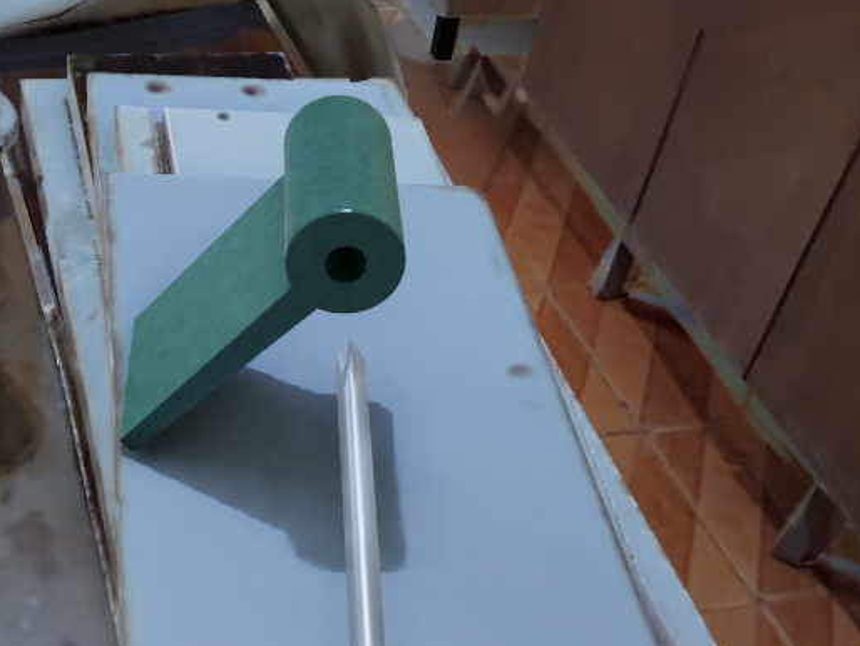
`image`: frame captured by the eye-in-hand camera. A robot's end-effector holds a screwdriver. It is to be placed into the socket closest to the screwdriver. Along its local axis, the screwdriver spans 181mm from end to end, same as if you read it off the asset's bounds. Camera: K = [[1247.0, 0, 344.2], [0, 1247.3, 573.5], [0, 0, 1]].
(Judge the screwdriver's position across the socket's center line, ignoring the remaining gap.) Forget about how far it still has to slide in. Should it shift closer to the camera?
No
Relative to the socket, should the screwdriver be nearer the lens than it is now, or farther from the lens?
Farther
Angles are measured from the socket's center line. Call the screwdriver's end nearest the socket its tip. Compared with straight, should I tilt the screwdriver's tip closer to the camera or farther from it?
Farther from the camera.
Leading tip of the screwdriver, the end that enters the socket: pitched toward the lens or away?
Toward the lens
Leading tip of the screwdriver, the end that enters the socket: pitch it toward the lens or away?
Away
